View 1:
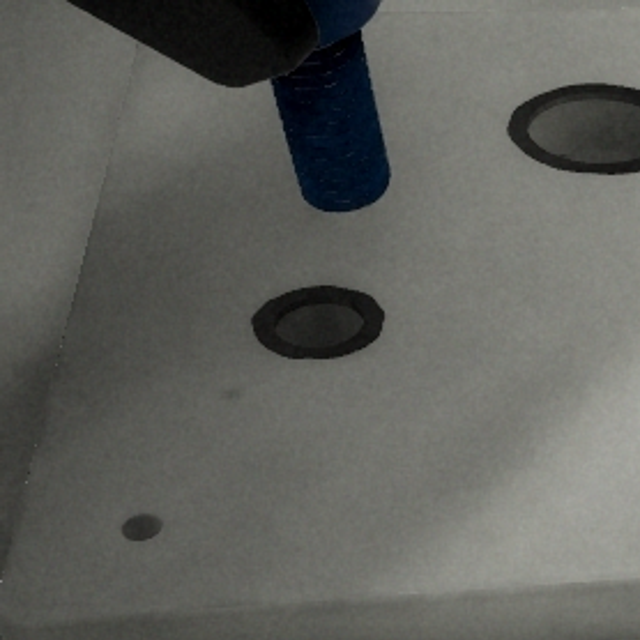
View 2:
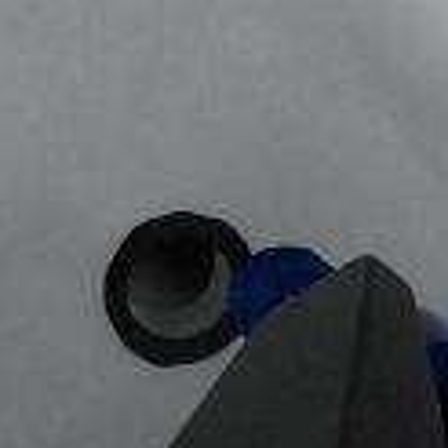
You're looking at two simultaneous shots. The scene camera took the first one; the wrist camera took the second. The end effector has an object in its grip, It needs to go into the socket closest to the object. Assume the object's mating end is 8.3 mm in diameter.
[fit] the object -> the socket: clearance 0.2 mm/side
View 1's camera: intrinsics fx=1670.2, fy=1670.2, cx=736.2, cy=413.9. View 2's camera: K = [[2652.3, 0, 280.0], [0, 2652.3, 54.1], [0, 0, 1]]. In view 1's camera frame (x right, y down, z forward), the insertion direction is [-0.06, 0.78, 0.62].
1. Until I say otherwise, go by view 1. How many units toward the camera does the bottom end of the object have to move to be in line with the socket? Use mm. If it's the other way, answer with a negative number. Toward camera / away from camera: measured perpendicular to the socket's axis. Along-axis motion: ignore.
-4.6
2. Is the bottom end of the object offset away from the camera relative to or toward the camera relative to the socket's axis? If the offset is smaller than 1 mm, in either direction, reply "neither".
Toward
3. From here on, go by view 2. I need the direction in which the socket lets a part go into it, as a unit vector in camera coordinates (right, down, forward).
[-0.18, -0.15, 0.97]
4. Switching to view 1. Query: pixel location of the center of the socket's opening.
(319, 321)
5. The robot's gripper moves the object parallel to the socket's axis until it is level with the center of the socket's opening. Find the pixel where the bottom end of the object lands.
(362, 344)
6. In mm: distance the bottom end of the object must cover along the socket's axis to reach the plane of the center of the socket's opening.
18.2 mm
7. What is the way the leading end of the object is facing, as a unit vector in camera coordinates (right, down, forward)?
[-0.01, 0.63, 0.78]
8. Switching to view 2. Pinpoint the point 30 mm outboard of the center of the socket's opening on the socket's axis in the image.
(242, 389)
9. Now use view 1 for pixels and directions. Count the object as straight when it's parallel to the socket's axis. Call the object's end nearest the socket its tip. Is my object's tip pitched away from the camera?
Yes.
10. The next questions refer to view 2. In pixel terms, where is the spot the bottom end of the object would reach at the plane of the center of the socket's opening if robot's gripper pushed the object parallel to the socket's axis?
(238, 241)
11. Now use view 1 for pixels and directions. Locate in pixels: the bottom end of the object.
(346, 185)
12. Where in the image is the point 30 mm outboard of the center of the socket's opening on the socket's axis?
(286, 47)
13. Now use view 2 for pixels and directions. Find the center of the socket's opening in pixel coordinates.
(180, 288)
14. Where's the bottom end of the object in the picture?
(278, 294)
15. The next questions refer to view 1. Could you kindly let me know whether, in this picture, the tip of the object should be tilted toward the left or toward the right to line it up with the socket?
The tip should be tilted toward the left.
